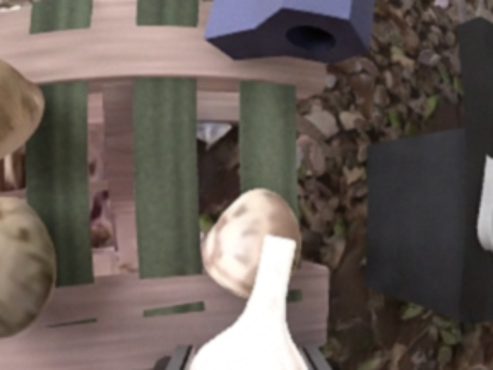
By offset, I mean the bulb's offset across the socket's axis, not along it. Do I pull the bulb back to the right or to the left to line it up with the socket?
left
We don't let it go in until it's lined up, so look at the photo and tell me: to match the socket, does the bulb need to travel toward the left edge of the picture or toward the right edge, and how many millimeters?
Toward the left edge, 2.2 mm
